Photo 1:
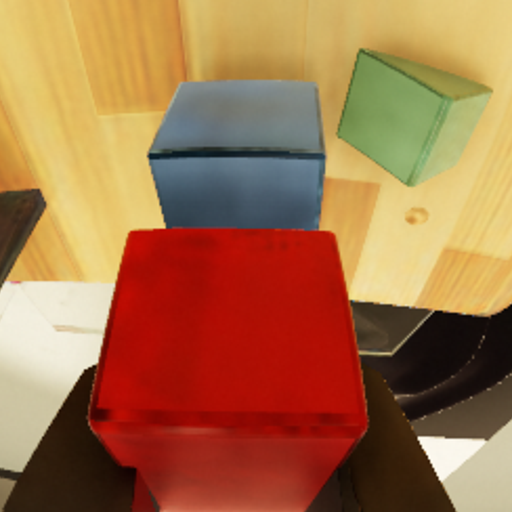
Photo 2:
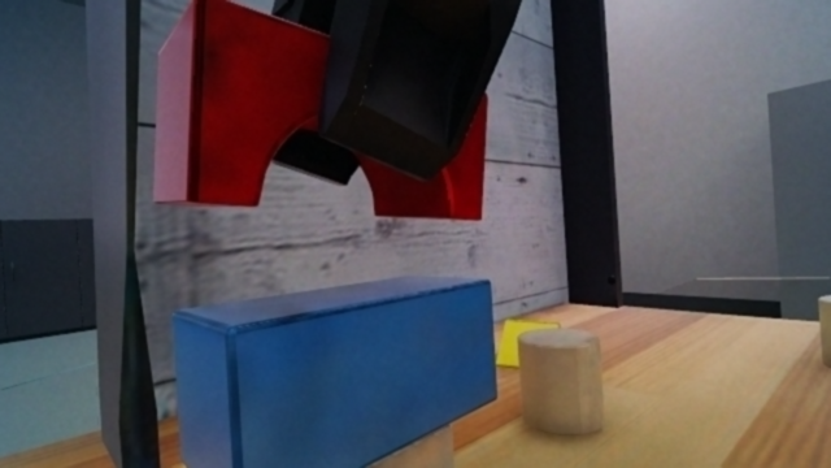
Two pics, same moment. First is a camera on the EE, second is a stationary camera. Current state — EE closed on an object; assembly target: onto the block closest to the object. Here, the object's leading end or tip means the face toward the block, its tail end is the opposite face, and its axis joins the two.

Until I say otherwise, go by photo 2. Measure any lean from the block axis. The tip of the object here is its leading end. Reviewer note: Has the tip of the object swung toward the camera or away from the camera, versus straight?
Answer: The tip has swung 3° away from the camera.

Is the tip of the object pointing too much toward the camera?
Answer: No

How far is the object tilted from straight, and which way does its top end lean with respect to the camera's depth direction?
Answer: 3 degrees, top end toward the camera

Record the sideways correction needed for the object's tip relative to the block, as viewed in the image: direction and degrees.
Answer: Right, 6°

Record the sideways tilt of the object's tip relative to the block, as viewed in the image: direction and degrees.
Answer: Left, 6°

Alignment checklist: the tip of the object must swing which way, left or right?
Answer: right

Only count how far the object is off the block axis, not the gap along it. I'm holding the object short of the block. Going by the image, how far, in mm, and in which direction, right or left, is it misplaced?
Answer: 2 mm, left

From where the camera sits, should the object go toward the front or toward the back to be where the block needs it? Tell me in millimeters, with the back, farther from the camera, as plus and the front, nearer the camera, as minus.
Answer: +1 mm
